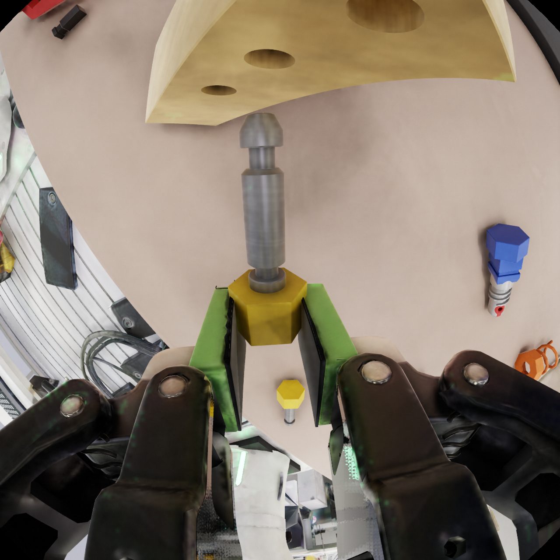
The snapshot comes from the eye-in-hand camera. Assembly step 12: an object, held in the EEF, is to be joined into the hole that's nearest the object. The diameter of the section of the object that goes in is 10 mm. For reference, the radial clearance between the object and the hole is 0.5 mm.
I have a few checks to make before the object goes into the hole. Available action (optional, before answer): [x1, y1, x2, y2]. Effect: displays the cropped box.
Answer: [110, 10, 430, 330]
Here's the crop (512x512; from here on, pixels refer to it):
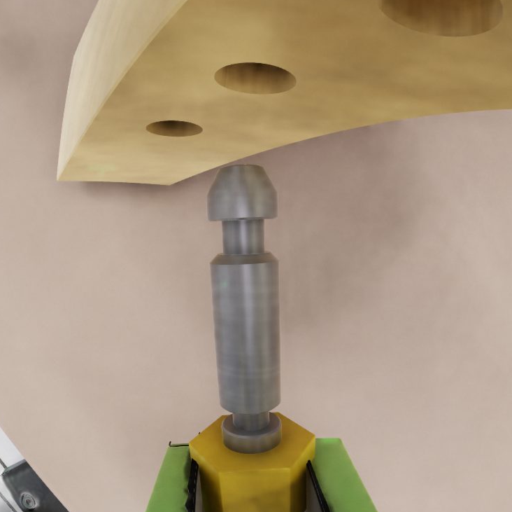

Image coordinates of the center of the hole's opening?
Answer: (255, 79)

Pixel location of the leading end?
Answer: (241, 166)

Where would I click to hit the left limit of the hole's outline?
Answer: (214, 77)

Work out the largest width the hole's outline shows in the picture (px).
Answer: 82

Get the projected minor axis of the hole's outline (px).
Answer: 31

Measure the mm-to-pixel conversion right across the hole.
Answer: 7.5

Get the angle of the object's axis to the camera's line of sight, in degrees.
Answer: 82

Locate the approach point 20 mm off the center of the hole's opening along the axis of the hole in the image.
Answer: (242, 212)

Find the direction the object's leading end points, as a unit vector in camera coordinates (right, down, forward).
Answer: [-0.02, -0.87, -0.49]

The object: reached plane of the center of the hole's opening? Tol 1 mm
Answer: No

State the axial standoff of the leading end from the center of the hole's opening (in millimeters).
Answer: 12.9

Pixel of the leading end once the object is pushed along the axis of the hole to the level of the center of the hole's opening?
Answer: (249, 86)

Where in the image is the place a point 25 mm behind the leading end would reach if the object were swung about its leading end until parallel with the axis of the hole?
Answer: (228, 338)

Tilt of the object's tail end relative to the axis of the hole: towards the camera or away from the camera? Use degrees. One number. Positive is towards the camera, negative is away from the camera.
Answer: -5

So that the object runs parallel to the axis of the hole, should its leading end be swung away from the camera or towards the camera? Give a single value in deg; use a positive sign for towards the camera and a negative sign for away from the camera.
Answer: -5

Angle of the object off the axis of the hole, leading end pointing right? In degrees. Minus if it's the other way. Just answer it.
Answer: -6

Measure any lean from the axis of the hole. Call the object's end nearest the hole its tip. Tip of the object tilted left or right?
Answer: Left

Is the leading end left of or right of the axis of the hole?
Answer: Left

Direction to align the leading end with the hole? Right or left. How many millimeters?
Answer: 0.7 mm right

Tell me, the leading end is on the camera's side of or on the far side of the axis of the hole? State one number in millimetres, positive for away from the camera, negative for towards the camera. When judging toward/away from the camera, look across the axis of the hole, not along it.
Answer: 2.8

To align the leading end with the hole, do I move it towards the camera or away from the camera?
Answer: Towards
